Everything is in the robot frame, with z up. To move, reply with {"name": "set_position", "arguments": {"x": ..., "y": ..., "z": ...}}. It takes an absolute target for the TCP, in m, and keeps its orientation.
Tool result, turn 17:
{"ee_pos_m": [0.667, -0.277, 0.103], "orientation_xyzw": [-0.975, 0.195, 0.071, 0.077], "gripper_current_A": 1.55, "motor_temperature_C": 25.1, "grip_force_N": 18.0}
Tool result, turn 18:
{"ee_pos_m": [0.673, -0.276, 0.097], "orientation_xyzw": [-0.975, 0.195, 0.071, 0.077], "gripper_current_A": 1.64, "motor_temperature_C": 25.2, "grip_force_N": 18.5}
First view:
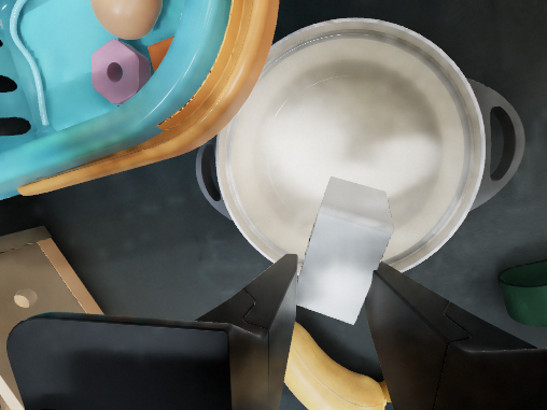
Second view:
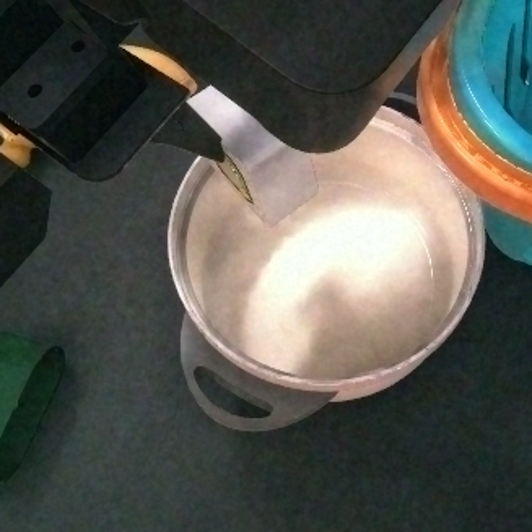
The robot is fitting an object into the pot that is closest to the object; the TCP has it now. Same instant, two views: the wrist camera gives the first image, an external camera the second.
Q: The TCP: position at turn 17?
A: [0.667, -0.277, 0.103]
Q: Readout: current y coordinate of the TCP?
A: -0.276 m
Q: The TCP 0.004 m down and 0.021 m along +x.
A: {"name": "set_position", "arguments": {"x": 0.694, "y": -0.276, "z": 0.093}}
